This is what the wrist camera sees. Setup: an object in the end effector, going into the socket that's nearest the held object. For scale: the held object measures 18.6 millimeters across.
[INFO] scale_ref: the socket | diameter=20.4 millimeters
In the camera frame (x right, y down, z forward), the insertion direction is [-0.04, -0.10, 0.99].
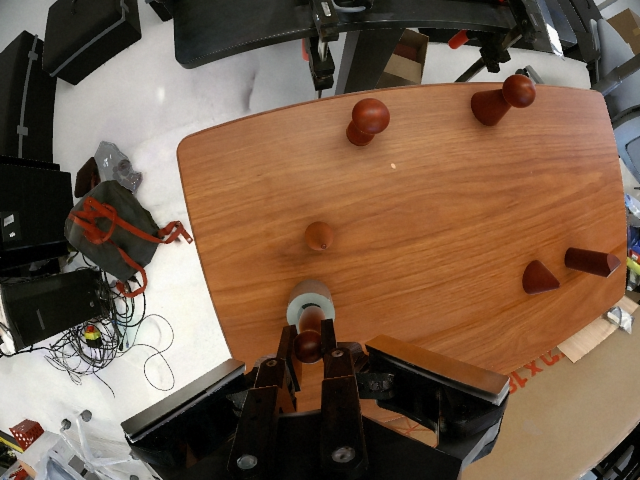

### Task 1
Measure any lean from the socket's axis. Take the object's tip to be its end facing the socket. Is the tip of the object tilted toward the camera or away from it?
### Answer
away
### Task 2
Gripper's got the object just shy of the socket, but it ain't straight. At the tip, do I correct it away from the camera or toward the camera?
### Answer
Toward
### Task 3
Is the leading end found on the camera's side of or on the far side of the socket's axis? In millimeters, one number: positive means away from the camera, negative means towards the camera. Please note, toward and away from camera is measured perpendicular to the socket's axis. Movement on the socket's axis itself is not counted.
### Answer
0
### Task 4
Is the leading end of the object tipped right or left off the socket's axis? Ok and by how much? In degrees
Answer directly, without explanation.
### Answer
right, 2 degrees
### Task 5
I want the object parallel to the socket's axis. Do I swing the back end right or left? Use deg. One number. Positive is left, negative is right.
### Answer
-2
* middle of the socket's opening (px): (310, 315)
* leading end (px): (313, 317)
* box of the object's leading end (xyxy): [301, 305, 325, 328]
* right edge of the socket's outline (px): (324, 315)
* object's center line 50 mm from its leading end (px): (310, 339)
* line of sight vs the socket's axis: 21 degrees
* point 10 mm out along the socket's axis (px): (310, 320)
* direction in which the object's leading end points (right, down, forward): [0.01, 0.01, 1.00]
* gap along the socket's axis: 3 mm
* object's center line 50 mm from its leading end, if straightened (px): (314, 347)
